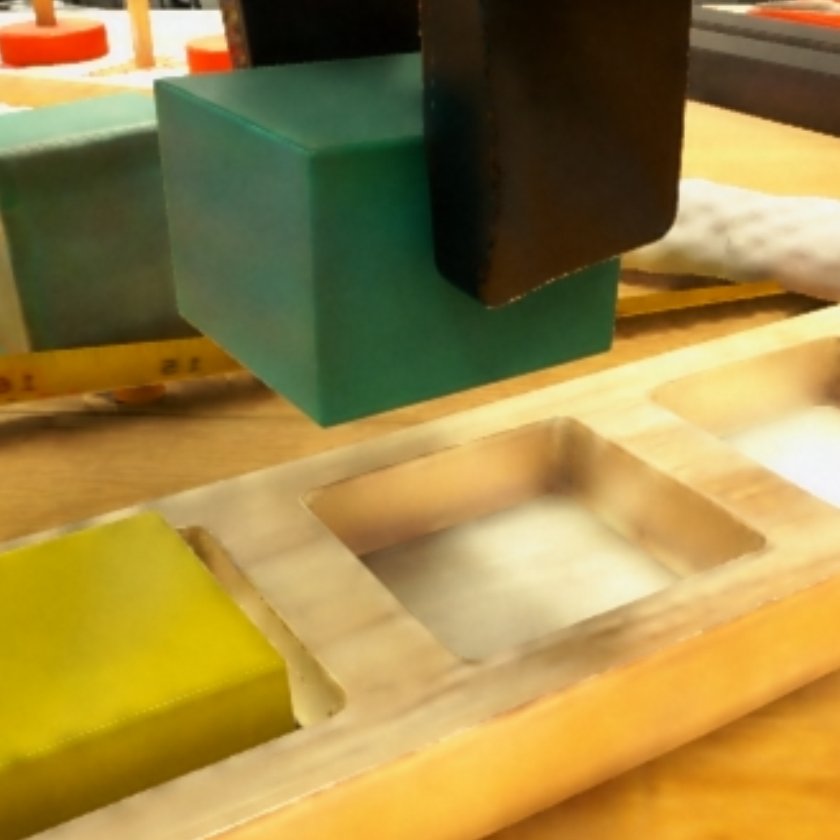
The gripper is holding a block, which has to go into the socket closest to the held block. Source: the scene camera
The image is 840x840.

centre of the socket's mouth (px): x=524, y=518
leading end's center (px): x=389, y=334
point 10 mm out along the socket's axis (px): x=526, y=437
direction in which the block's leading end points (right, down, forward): [-0.02, 0.83, 0.56]
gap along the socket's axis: 21 mm
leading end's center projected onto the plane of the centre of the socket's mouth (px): x=397, y=505
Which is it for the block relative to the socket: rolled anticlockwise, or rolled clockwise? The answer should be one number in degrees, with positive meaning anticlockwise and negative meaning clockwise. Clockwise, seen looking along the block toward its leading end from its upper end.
3.1
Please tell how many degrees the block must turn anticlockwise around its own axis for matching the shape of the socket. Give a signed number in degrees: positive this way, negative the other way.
-3.1
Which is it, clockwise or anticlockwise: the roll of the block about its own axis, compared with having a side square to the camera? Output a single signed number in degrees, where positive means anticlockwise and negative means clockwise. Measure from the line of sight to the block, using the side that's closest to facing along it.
31.9
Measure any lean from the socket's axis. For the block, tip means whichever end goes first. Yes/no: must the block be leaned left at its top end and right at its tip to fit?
yes
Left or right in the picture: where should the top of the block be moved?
Left
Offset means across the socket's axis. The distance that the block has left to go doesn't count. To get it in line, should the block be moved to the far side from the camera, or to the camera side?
To the camera side, 3 mm.
